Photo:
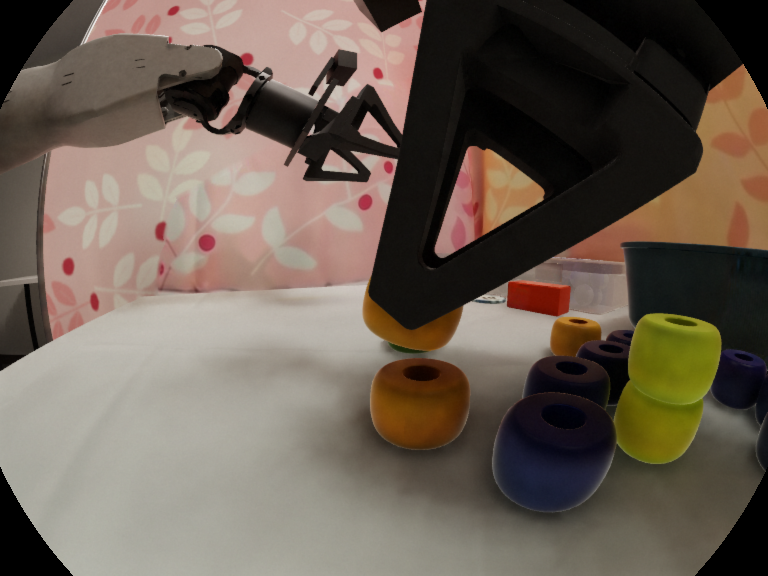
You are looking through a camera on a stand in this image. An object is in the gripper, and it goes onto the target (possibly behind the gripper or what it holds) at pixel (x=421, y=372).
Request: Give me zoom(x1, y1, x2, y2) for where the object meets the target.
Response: zoom(310, 270, 490, 450)
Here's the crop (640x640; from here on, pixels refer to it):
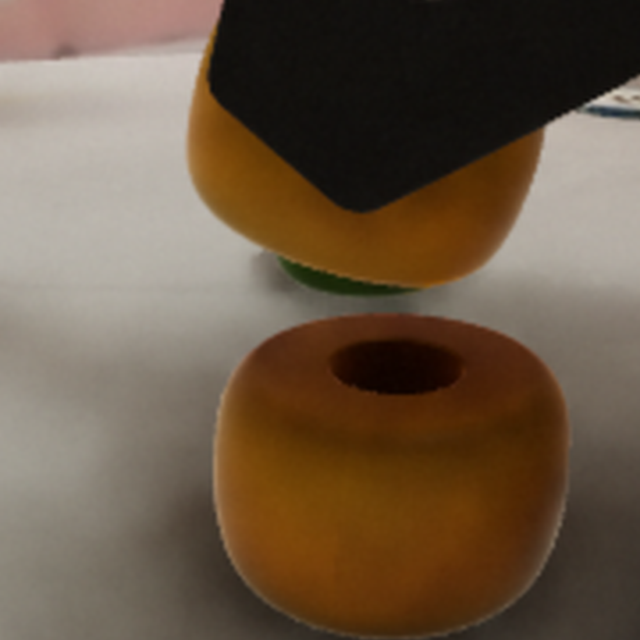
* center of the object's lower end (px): x=335, y=226
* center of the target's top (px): x=396, y=364
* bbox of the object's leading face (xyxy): [186, 169, 481, 296]
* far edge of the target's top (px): x=394, y=307
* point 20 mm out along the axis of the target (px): x=406, y=112
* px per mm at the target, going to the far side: 5.1
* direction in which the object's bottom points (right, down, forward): [-0.25, 0.95, 0.18]
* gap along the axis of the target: 9 mm
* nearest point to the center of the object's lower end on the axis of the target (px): x=401, y=260
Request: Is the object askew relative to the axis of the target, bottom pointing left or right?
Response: left
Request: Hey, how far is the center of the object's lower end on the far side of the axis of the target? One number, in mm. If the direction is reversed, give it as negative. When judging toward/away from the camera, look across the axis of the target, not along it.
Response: 9
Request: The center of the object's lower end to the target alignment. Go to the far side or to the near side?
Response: near side
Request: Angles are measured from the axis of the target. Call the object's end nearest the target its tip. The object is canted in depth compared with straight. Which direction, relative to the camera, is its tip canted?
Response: Away from the camera
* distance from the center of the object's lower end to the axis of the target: 10 mm
